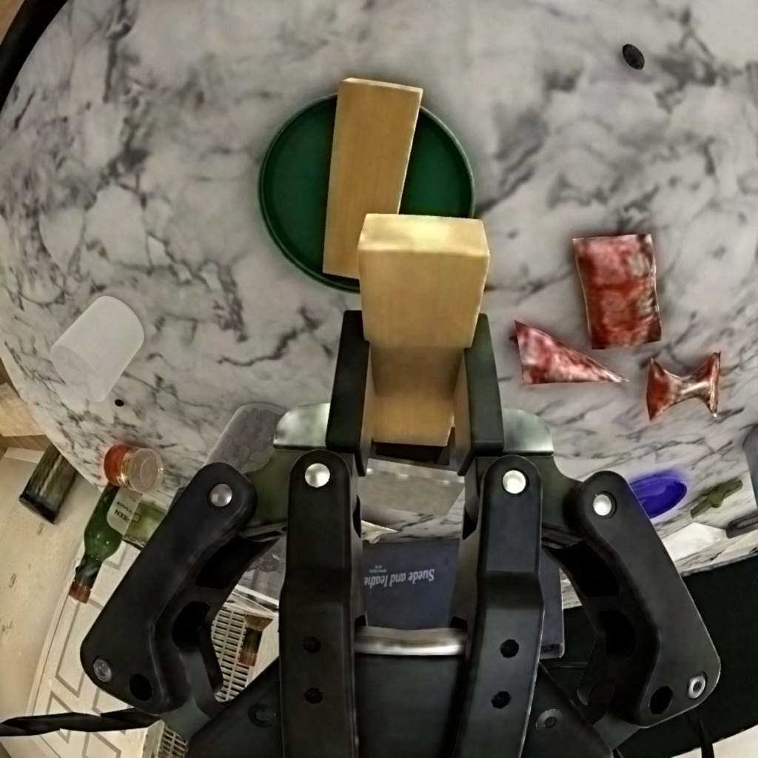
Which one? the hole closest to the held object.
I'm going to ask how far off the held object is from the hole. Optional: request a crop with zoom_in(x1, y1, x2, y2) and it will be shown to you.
zoom_in(240, 150, 580, 490)
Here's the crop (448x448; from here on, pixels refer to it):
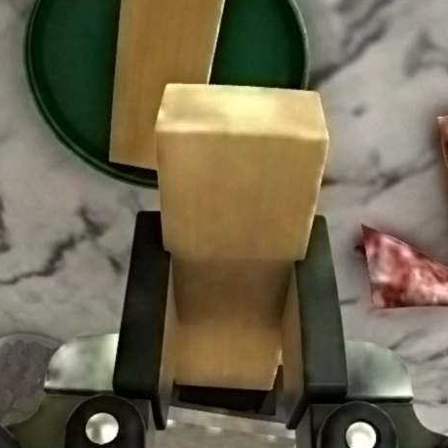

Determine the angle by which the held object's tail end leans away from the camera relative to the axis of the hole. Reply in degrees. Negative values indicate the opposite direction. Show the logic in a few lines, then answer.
If it were straight, the held object would be seen about 38° from end-on
It's seen about 30° from end-on
Its tail end leans 38 - 30 = 8° closer to the camera, so its leading end points farther from the camera
=> -8

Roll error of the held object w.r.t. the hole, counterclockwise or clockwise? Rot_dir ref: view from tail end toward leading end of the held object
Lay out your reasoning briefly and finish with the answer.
Across its leading end, its midline runs from (177, 361) to (271, 367)
Matched to the hole, that would run from (178, 359) to (271, 368)
So it's rolled about 2° counterclockwise
=> counterclockwise

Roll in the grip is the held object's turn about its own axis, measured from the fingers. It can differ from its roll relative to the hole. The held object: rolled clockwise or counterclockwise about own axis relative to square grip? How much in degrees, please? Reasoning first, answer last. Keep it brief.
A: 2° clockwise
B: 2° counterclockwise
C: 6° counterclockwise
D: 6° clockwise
Across its leading end, its midline runs from (177, 361) to (271, 367)
Square in the fingers, that would run from (177, 362) to (271, 365)
So it's rolled about 2° clockwise
=> A

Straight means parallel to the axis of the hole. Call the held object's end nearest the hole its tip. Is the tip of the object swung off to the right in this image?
Yes.

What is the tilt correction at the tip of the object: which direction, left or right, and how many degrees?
Left, 5°

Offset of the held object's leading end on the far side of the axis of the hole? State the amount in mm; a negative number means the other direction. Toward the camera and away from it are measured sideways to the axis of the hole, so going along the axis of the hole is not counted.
2.7

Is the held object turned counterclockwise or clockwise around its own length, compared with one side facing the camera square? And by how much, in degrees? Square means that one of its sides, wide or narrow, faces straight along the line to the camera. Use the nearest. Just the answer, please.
1° counterclockwise

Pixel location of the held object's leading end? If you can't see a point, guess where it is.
(224, 364)

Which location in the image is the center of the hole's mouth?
(229, 384)

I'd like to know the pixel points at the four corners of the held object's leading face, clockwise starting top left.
(180, 338), (271, 343), (271, 391), (174, 385)

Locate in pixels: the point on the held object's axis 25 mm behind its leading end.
(229, 307)

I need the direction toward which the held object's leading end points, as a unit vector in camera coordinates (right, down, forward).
[0.03, 0.61, 0.80]

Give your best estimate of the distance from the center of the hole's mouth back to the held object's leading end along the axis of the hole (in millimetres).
4.7

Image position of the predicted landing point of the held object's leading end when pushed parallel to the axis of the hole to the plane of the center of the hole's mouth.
(222, 374)
